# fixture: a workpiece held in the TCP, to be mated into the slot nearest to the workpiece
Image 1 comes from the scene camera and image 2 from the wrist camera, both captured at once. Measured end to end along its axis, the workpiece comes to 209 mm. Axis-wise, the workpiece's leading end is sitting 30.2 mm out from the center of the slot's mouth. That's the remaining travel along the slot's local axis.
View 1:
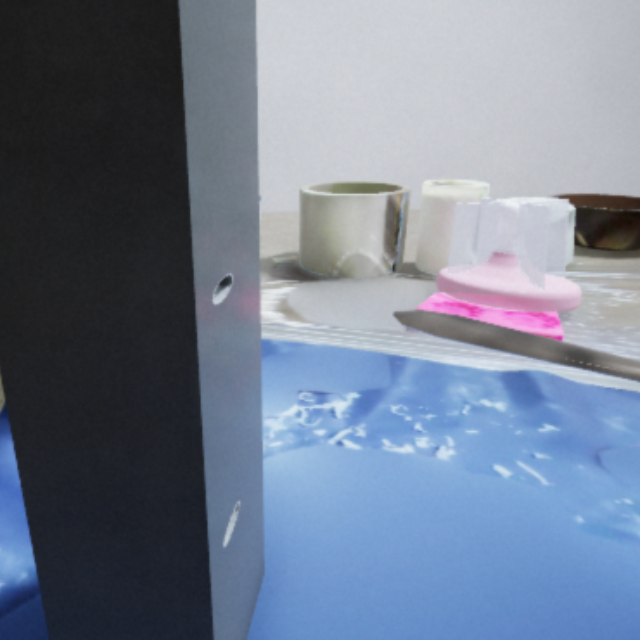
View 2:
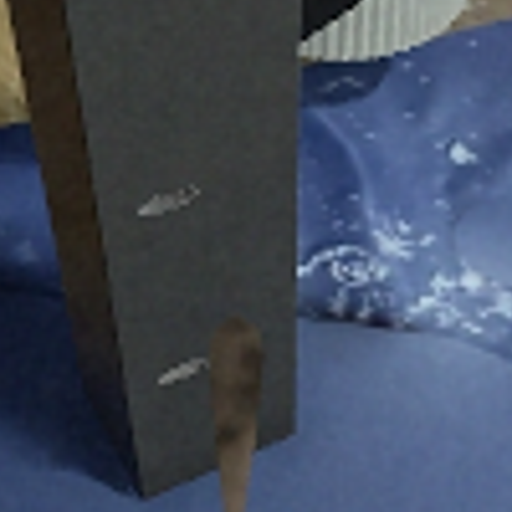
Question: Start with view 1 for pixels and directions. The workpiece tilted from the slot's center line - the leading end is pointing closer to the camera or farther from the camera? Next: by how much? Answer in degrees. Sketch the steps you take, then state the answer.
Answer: If it were straight, the workpiece would be seen about 92° from end-on
It's seen about 67° from end-on
Its rear end leans 92 - 67 = 25° closer to the camera, so its leading end points farther from the camera
Final answer: Farther, 25°
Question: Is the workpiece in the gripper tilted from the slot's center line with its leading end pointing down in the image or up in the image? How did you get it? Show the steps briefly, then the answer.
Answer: Leading end at [394, 313]
20 mm back along its center line: [526, 344]
If it were straight, that would be at [526, 323]
The difference has a component of 19.3 px down in the image
At about 6.69 px/mm, that's 19.3 / 6.69 = 2.9 mm
Its rear end leans asin(2.9 / 20) = 8° that way, so its leading end points up in the image
Final answer: Up
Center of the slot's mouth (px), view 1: [223, 288]
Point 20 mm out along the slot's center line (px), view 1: [334, 296]
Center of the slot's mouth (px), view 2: [168, 201]
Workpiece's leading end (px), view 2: [236, 315]
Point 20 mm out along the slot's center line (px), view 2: [213, 269]
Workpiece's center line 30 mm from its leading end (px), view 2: [235, 454]
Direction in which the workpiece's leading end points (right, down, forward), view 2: [-0.03, -0.73, 0.68]
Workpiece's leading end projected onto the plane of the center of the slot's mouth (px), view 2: [167, 210]
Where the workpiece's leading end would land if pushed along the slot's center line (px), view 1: [223, 300]
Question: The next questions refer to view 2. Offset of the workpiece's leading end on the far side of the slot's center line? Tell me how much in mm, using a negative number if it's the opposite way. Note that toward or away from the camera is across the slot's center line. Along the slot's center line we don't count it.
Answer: 1.9
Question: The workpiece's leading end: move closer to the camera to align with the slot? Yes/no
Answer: Yes
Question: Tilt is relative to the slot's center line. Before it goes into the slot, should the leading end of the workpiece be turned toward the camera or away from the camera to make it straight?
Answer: toward
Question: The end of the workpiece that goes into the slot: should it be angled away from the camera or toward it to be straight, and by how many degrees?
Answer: Toward the camera, 10°
